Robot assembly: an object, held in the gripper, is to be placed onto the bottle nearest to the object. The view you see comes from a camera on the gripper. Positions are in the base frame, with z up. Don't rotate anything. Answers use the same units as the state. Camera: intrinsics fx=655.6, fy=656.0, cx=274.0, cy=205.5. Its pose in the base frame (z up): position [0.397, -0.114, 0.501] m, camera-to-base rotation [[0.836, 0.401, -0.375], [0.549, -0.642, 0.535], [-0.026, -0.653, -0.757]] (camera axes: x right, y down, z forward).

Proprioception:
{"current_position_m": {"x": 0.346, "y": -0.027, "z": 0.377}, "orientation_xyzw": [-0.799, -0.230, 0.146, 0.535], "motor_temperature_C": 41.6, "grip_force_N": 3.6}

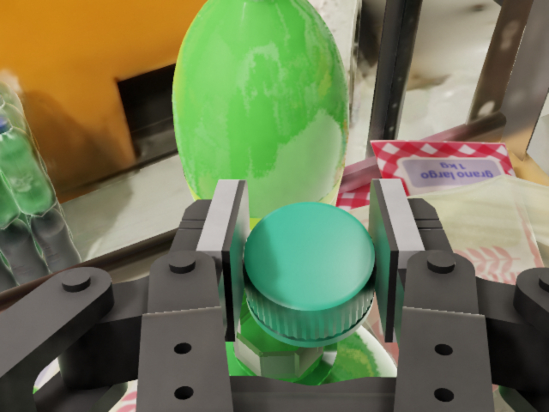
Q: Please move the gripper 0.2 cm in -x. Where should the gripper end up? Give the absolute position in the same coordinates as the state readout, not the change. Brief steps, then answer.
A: Now at {"x": 0.346, "y": -0.027, "z": 0.377}
Move by {"x": -0.002, "y": 0.000, "z": 0.000}
x: 0.346 - 0.002 = 0.344
y: -0.027 + 0.000 = -0.027
z: 0.377 + 0.000 = 0.377
=> {"x": 0.344, "y": -0.027, "z": 0.377}
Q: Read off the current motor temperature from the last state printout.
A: 41.6 C
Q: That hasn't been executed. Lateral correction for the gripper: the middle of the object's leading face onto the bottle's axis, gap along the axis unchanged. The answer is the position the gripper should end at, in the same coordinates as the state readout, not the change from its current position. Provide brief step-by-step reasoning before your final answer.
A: Now at {"x": 0.346, "y": -0.027, "z": 0.377}
Move by {"x": -0.008, "y": -0.003, "z": 0.000}
x: 0.346 - 0.008 = 0.338
y: -0.027 - 0.003 = -0.030
z: 0.377 + 0.000 = 0.377
=> {"x": 0.338, "y": -0.030, "z": 0.377}
